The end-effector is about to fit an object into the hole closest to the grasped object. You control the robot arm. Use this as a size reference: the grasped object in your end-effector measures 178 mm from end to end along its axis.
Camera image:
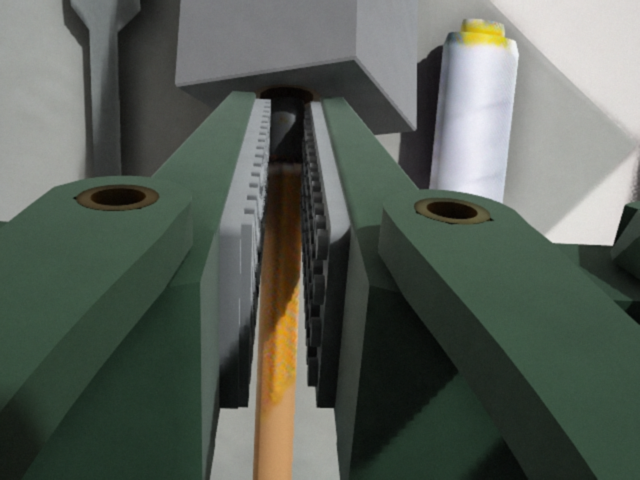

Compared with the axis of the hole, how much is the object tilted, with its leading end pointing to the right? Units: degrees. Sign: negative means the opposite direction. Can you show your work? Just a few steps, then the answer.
Leading end at (287, 99)
50 mm back along its center line: (277, 344)
If it were straight, that would be at (277, 349)
The difference has a component of 0.0 px to the right
At about 5.05 px/mm, that's 0.0 / 5.05 = 0.0 mm
Its tail end leans asin(0.0 / 50) = 0° that way
Answer: 0
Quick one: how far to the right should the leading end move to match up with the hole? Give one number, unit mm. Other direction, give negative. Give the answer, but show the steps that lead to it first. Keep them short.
Leading end at (287, 99), hole at (287, 97)
Gap along the axis ≈ 1.3 mm
Pushed straight in, it lands at (287, 93)
Its miss has a component of 0.7 px to the right
Scale that way ≈ 4.89 px/mm
Offset = 0.7 / 4.89 = 0.1 mm
Answer: -0.1
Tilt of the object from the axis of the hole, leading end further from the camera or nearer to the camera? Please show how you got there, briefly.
If it were straight, the object would be seen about 69° from end-on
It's seen about 79° from end-on
Its tail end leans 79 - 69 = 10° further from the camera, so its leading end points nearer to the camera
Answer: nearer
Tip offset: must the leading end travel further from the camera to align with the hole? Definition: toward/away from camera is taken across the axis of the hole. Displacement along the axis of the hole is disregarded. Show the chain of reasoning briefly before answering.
Leading end at (287, 99), hole at (287, 97)
Gap along the axis ≈ 1.3 mm
Pushed straight in, it lands at (287, 93)
Its miss has a component of 3.2 px nearer to the camera
Scale that way ≈ 1.83 px/mm
Offset = 3.2 / 1.83 = 1.7 mm
Answer: yes
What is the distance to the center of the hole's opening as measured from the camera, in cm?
13.1 cm
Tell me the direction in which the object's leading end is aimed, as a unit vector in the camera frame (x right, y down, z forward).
[0.04, -1.00, -0.02]
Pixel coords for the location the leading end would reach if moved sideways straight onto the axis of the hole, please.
(286, 103)
